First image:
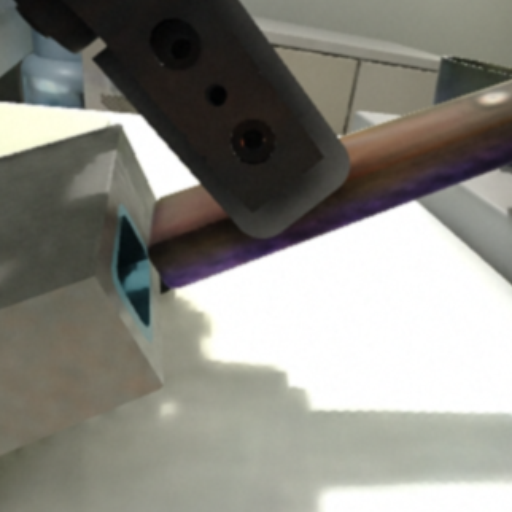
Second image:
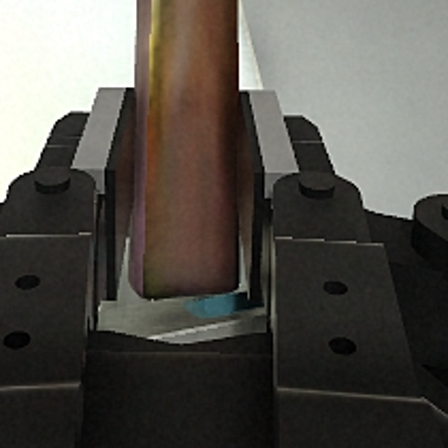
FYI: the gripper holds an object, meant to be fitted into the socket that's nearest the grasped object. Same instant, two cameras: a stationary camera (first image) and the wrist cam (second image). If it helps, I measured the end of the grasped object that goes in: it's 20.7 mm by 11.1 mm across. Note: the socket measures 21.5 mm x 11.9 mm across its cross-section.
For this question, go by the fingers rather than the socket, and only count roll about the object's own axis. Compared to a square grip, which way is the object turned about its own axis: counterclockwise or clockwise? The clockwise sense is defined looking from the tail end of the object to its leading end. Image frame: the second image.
Counterclockwise
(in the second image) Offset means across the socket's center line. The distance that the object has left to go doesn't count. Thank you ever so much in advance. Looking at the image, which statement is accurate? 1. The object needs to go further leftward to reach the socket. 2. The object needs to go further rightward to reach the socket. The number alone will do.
2
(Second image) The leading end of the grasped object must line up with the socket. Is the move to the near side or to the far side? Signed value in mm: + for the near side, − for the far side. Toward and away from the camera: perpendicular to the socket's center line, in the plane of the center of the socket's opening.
0.2
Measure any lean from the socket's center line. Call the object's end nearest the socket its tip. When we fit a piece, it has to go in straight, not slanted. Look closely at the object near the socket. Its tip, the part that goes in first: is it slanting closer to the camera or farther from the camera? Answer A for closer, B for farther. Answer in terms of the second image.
B
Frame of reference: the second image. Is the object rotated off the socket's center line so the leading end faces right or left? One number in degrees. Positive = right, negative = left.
-6
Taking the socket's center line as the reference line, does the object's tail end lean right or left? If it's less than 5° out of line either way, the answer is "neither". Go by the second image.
Right
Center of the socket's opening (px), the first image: (135, 267)
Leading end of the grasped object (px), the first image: (157, 244)
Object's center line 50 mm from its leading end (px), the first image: (391, 162)
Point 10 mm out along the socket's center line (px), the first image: (193, 246)
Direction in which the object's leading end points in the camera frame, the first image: [-0.94, 0.34, -0.09]
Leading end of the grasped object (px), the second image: (183, 292)
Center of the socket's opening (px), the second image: (254, 298)
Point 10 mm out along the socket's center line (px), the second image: (249, 245)
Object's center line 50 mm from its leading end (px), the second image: (187, 31)
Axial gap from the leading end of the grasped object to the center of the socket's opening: 2.3 mm
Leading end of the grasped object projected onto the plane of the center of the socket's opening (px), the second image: (185, 304)
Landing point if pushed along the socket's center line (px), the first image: (146, 248)
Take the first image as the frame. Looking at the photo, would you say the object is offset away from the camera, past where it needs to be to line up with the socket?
Yes
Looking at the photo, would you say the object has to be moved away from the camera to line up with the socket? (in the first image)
No
